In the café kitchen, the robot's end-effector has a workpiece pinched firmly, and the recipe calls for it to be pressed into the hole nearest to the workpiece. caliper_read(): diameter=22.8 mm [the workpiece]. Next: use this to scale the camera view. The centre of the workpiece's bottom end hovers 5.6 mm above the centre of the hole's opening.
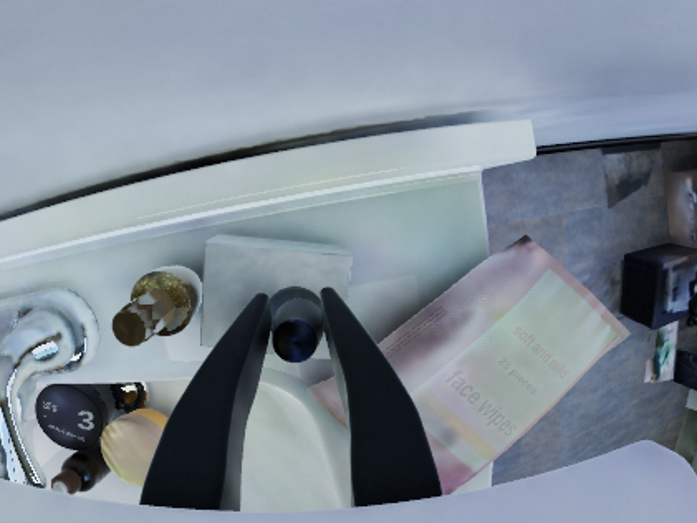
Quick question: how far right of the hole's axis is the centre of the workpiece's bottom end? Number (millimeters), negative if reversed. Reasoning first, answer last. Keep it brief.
Leading end at (299, 323), hole at (295, 315)
Gap along the axis ≈ 5.6 mm
Pushed straight in, it lands at (299, 319)
Its miss has a component of 4.8 px right
Scale that way ≈ 2.19 px/mm
Offset = 4.8 / 2.19 = 2.2 mm
Final answer: 2.2
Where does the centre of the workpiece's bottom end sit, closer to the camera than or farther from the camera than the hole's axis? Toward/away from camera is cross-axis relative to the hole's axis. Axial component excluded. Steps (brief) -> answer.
Leading end at (299, 323), hole at (295, 315)
Gap along the axis ≈ 5.6 mm
Pushed straight in, it lands at (299, 319)
Its miss has a component of 4.0 px farther from the camera
Scale that way ≈ 2.08 px/mm
Offset = 4.0 / 2.08 = 1.9 mm
Final answer: farther
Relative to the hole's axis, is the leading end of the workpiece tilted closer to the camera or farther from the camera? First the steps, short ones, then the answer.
Leading end at (299, 323)
30 mm back along its center line: (295, 338)
If it were straight, that would be at (298, 348)
The difference has a component of 9.8 px closer to the camera
At about 2.47 px/mm, that's 9.8 / 2.47 = 4.0 mm
Its rear end leans asin(4.0 / 30) = 8° that way, so its leading end points farther from the camera
Final answer: farther
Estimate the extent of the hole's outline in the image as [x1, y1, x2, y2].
[265, 286, 324, 343]
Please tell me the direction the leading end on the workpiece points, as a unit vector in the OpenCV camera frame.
[0.06, -0.02, 1.00]
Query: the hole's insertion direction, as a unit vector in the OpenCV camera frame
[0.02, -0.16, 0.99]
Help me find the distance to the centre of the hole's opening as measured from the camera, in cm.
18.9 cm
